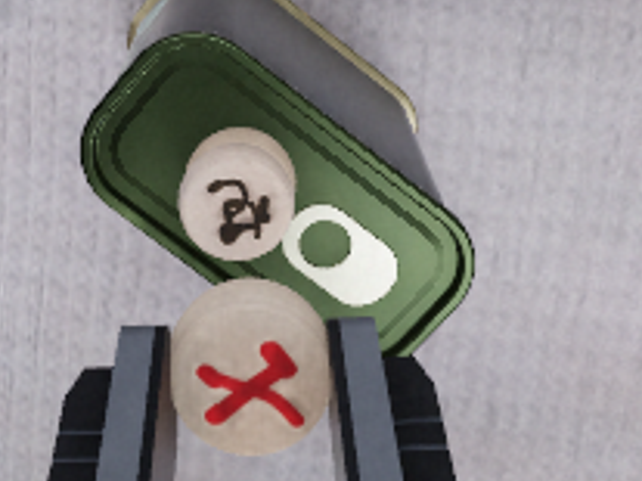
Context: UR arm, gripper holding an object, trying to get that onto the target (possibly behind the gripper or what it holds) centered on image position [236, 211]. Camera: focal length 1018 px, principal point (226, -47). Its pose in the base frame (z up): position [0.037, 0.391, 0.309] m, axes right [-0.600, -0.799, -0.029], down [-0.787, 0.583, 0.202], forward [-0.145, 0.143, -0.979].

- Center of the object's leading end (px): (250, 347)
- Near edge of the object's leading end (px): (252, 274)
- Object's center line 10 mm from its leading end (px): (250, 383)
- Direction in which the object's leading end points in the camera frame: [0.03, -0.13, 0.99]
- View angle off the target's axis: 26°
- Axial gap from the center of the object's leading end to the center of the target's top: 58.1 mm
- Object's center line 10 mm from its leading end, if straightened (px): (250, 388)
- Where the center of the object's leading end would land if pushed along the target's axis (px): (251, 185)

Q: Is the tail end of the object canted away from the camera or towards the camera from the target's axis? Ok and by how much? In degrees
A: Towards, 4°

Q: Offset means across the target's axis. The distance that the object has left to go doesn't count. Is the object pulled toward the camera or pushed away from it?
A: pulled

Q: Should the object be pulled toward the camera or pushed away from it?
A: pushed

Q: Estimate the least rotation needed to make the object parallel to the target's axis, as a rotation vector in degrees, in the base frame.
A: [-3, -3, 0]

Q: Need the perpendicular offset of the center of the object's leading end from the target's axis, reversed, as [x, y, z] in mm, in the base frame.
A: [-2.7, 6.2, 0.0]

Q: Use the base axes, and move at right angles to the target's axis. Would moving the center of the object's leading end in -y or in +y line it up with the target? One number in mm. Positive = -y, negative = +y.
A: -6.2

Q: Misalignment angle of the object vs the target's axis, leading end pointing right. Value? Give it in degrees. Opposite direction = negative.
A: 0

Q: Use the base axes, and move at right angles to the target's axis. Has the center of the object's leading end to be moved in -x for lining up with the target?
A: Yes

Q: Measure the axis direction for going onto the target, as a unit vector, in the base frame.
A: [0.00, 0.00, -1.00]
